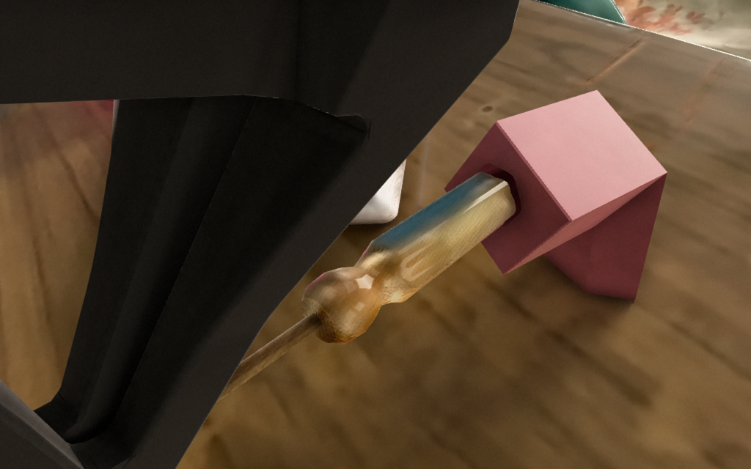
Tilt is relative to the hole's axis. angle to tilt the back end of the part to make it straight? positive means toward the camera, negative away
-6°

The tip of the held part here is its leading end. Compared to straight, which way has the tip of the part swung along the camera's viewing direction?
Away from the camera

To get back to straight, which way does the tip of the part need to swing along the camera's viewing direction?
Toward the camera

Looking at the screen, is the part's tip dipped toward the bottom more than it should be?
No

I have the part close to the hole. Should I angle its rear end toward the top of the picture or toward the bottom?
Top

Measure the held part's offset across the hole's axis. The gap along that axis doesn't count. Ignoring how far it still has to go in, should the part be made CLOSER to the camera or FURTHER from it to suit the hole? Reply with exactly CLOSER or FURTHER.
FURTHER

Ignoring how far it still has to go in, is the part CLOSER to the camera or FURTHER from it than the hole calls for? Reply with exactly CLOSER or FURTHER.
CLOSER

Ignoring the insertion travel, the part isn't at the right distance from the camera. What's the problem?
It's too close to the camera.
